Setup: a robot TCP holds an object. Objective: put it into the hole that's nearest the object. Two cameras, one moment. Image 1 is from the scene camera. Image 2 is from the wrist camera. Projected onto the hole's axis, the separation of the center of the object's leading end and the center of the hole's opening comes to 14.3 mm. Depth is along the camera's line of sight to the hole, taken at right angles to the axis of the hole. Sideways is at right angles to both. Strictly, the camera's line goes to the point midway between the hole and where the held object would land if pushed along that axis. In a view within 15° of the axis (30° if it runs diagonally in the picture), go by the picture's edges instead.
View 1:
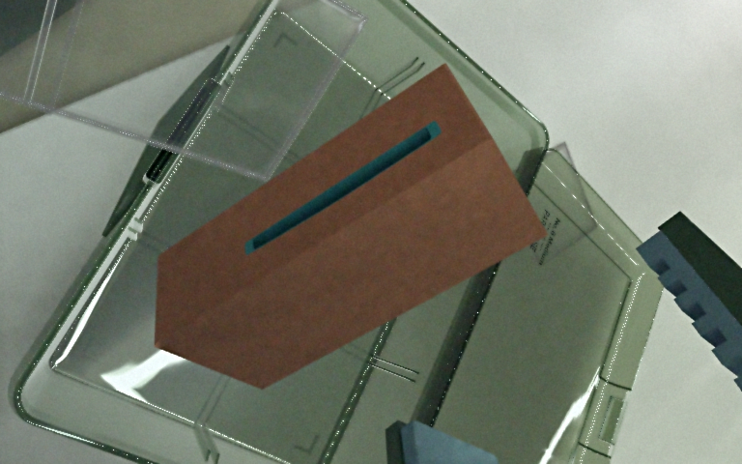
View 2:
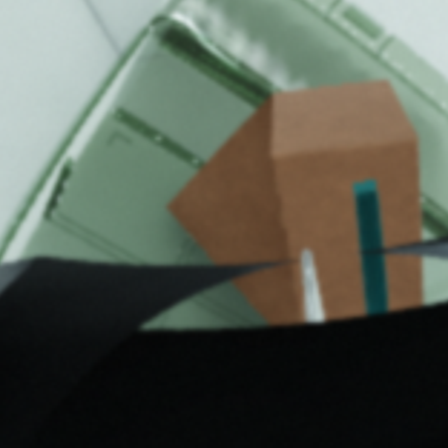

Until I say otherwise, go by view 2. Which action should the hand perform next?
Swing the object's tail end 24.3° to the near side, pivoting on its leading end. Shift the object 1.40 cm right and 0.68 cm to the far side. Then slide it straight in.
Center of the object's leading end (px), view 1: (313, 108)
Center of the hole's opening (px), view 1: (336, 192)
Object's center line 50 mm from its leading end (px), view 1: (85, 15)
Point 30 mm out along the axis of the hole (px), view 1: (255, 115)
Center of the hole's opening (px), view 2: (375, 288)
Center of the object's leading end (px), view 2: (318, 311)
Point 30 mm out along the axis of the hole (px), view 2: (393, 371)
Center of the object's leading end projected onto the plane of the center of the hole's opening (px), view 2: (314, 275)
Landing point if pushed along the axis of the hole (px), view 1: (345, 143)
